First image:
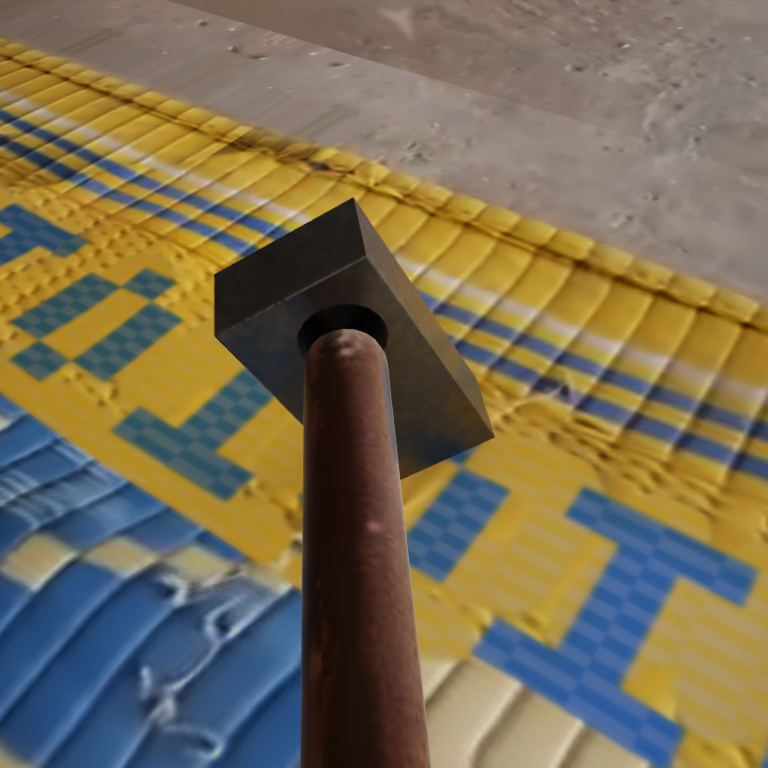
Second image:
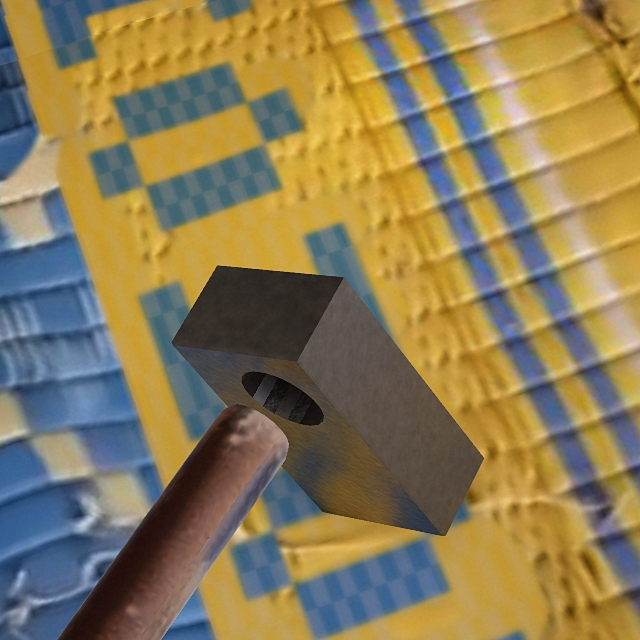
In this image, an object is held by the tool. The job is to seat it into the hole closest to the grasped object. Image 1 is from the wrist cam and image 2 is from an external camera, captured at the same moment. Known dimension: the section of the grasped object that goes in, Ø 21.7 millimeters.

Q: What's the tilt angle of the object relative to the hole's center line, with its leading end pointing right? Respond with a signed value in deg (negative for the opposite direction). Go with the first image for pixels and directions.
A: 4
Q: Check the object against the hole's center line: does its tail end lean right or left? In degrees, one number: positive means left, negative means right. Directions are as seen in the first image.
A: 4
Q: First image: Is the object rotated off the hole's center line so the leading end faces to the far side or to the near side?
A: Far side
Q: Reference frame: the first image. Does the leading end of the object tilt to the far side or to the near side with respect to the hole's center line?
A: Far side
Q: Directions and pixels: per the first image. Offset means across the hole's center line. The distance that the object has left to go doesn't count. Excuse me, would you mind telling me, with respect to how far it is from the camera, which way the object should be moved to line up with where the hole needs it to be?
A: Farther from the camera
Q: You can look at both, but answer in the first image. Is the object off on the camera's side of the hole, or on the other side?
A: the camera's side
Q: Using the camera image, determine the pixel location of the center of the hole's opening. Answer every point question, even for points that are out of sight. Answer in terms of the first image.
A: [342, 339]
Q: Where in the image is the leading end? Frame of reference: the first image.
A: [345, 358]
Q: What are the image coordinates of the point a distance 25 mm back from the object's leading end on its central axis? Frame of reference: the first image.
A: [348, 423]
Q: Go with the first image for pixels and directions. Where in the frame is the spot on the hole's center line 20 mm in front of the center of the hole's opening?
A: [351, 390]
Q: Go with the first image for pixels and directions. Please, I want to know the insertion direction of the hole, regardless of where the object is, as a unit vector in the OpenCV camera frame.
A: [-0.15, -0.70, 0.70]
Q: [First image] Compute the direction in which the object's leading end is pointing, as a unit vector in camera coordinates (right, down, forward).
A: [-0.07, -0.66, 0.75]
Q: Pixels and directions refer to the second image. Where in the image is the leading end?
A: [258, 428]
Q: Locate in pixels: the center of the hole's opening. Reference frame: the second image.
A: [282, 398]
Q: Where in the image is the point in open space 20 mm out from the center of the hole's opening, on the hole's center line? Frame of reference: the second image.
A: [249, 458]
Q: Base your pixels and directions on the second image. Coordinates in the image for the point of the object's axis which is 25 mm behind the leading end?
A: [208, 499]
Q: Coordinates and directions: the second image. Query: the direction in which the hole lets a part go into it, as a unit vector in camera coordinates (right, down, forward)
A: [0.45, -0.80, 0.41]
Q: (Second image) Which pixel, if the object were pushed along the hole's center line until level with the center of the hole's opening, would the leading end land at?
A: [279, 390]
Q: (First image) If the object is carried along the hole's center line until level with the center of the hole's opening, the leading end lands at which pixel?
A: [340, 327]
